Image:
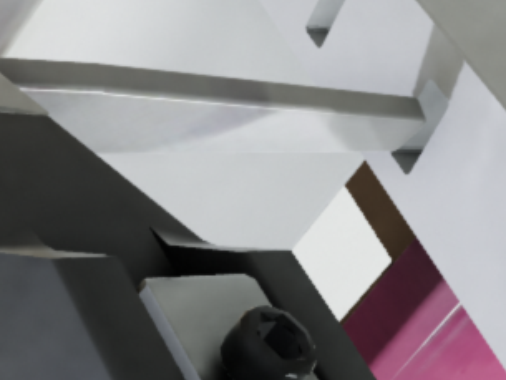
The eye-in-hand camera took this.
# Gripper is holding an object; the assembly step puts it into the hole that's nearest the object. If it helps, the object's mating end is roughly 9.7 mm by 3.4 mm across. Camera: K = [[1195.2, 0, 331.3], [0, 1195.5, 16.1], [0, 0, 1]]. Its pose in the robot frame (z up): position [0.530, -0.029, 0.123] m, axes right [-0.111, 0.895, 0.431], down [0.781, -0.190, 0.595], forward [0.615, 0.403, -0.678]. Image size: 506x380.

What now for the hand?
Twist the object 16° anticlockwise, as seen from its tail end. Then push it straight in.
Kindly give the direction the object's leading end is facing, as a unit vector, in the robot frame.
[0.34, 0.94, 0.00]
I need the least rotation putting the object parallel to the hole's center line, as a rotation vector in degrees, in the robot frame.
[0, 0, 0]
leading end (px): (409, 124)
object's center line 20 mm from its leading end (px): (257, 117)
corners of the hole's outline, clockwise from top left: (430, 76), (450, 103), (407, 177), (388, 150)
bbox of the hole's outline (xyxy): [388, 76, 450, 177]
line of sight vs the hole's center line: 50°
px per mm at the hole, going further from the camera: 5.8
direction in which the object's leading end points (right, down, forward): [0.81, 0.09, 0.59]
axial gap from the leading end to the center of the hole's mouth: 2 mm
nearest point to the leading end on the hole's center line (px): (407, 127)
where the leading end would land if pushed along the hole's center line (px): (420, 125)
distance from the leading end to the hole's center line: 0 mm
